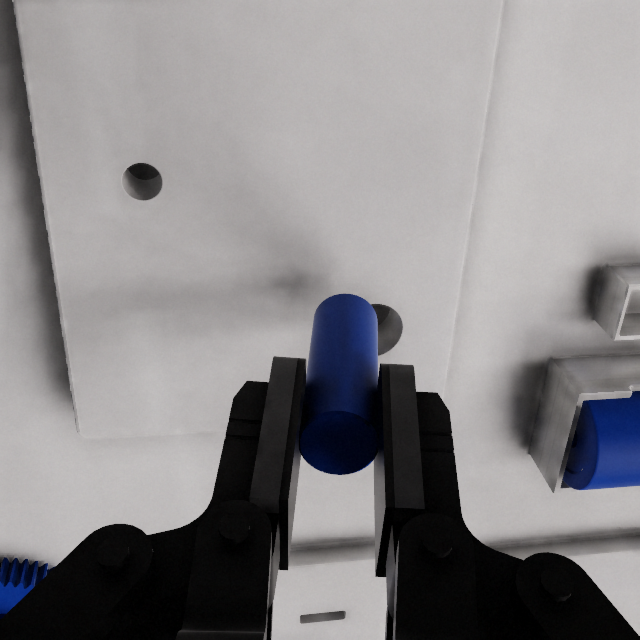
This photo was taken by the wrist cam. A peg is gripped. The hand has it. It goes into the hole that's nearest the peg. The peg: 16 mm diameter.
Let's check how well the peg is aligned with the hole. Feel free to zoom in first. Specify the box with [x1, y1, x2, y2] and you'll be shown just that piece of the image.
[200, 170, 530, 500]
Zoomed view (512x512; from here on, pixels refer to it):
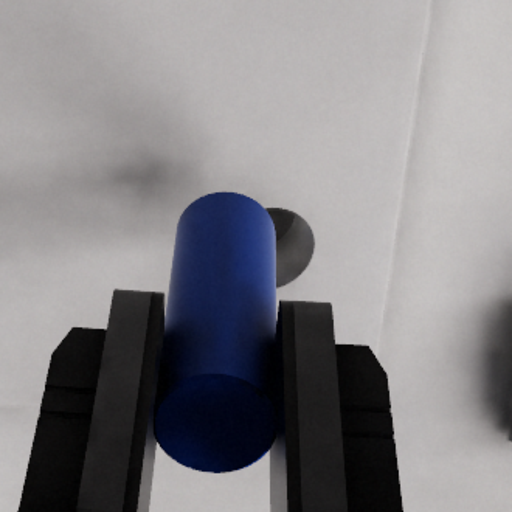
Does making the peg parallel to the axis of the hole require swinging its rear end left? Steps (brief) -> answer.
Leading end at (225, 234)
30 mm back along its center line: (219, 340)
If it were straight, that would be at (264, 340)
The difference has a component of 41.7 px left
At about 7.11 px/mm, that's 41.7 / 7.11 = 5.9 mm
Its rear end leans asin(5.9 / 30) = 11° that way, so its leading end points right
So: No
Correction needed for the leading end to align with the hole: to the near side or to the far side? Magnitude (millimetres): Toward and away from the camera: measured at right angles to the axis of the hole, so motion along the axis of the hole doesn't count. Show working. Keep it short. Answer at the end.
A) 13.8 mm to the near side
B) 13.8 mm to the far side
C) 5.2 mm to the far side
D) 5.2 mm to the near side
Leading end at (225, 234), hole at (267, 250)
Gap along the axis ≈ 11.9 mm
Pushed straight in, it lands at (213, 199)
Its miss has a component of 67.3 px to the near side
Scale that way ≈ 4.88 px/mm
Offset = 67.3 / 4.88 = 13.8 mm
So: B
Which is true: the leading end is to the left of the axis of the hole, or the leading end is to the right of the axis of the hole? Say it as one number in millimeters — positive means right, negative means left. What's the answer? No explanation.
-5.6
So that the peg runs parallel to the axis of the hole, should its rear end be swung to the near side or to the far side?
Far side
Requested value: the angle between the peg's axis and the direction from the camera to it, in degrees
30
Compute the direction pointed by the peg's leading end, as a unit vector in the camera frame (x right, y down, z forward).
[0.06, -0.50, 0.87]
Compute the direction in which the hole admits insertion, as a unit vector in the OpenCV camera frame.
[-0.15, -0.50, 0.85]
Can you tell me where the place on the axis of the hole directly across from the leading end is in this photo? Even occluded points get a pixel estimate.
(282, 286)
